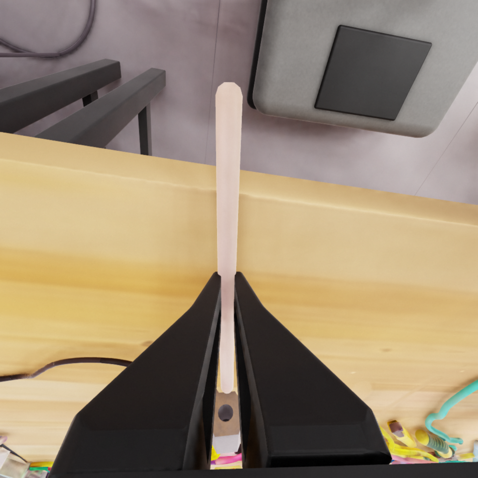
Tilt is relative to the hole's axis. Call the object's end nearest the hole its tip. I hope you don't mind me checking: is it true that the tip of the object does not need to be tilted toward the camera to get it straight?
Yes
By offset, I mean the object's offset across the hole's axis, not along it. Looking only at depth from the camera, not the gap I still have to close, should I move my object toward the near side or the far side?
Toward the near side.
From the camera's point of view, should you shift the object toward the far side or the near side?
The near side
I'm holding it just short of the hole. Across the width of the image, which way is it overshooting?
To the right.
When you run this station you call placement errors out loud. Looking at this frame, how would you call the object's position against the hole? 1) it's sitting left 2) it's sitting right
2
